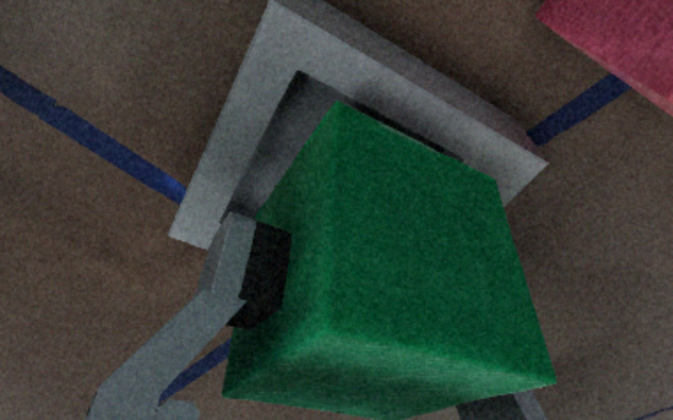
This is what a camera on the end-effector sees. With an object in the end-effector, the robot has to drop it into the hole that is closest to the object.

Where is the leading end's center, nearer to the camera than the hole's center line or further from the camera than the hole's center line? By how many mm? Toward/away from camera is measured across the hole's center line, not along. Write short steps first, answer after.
Leading end at (364, 201), hole at (334, 193)
Gap along the axis ≈ 8.0 mm
Pushed straight in, it lands at (363, 184)
Its miss has a component of 7.3 px nearer to the camera
Scale that way ≈ 2.77 px/mm
Offset = 7.3 / 2.77 = 2.6 mm
=> 2.6 mm nearer
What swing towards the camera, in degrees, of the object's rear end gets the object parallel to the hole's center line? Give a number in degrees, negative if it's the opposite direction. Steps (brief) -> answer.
Leading end at (364, 201)
50 mm back along its center line: (360, 395)
If it were straight, that would be at (380, 371)
The difference has a component of 30.6 px further from the camera
At about 2.76 px/mm, that's 30.6 / 2.76 = 11.1 mm
Its rear end leans asin(11.1 / 50) = 13° that way, so its leading end points nearer to the camera
=> 13
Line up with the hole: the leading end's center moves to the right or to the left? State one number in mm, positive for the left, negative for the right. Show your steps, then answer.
Leading end at (364, 201), hole at (334, 193)
Gap along the axis ≈ 8.0 mm
Pushed straight in, it lands at (363, 184)
Its miss has a component of 29.2 px to the right
Scale that way ≈ 3.42 px/mm
Offset = 29.2 / 3.42 = 8.5 mm
=> 8.5
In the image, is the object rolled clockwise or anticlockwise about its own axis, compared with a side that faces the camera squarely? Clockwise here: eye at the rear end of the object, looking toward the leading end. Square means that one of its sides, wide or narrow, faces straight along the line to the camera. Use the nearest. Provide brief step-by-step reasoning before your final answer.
Across its leading end, its midline runs from (287, 169) to (431, 229)
Square to the camera, that would run from (280, 199) to (450, 203)
So it's rolled about 32° clockwise
=> clockwise
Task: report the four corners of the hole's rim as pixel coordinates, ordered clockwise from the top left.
(297, 67), (465, 159), (360, 278), (216, 223)
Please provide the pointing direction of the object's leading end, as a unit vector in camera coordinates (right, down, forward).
[0.05, -0.77, 0.63]
